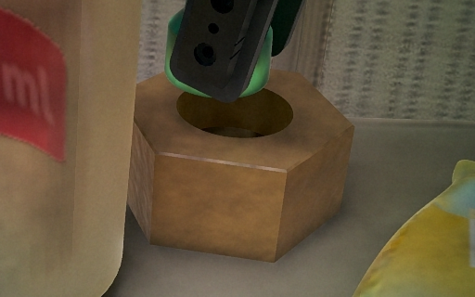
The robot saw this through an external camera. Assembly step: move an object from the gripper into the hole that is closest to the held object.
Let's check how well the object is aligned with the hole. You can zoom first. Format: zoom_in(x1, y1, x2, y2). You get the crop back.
zoom_in(50, 0, 340, 290)
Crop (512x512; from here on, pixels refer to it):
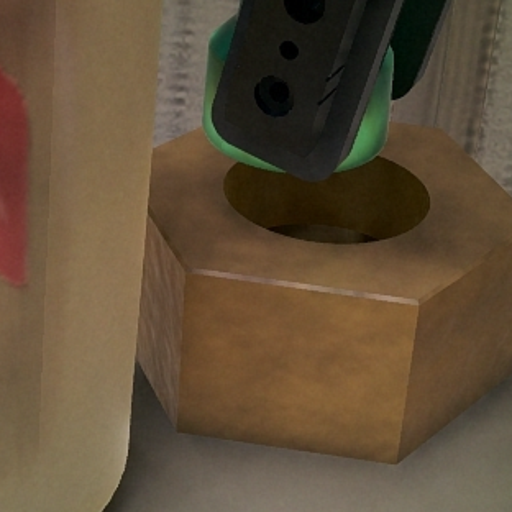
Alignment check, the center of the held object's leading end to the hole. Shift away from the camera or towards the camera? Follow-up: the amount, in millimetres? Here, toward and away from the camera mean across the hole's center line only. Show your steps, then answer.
Leading end at (294, 133), hole at (327, 191)
Gap along the axis ≈ 11.0 mm
Pushed straight in, it lands at (289, 190)
Its miss has a component of 2.8 px towards the camera
Scale that way ≈ 2.7 px/mm
Offset = 2.8 / 2.7 = 1.0 mm
=> away, 1.0 mm
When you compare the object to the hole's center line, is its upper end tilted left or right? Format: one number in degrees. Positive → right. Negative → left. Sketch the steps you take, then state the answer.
Leading end at (294, 133)
10 mm back along its center line: (299, 79)
If it were straight, that would be at (299, 80)
The difference has a component of 0.4 px left
At about 5.98 px/mm, that's 0.4 / 5.98 = 0.1 mm
Its upper end leans asin(0.1 / 10) = 1° that way, so its leading end points right
=> -1
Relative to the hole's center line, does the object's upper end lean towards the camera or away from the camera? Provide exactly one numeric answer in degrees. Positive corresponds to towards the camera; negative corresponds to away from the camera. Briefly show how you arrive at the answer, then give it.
If it were straight, the object would be seen about 64° from end-on
It's seen about 65° from end-on
Its upper end leans 65 - 64 = 1° away from the camera, so its leading end points towards the camera
=> -1
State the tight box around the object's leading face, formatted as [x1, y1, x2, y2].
[201, 95, 386, 176]
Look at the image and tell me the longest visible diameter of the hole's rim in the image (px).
208 px
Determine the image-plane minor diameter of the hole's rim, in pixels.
98 px
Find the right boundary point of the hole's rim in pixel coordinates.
(430, 201)
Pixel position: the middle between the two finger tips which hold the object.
(328, 77)
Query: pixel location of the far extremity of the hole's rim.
(330, 145)
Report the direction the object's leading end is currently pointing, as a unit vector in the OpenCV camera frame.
[-0.09, 0.86, 0.50]
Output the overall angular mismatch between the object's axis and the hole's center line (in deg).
1°
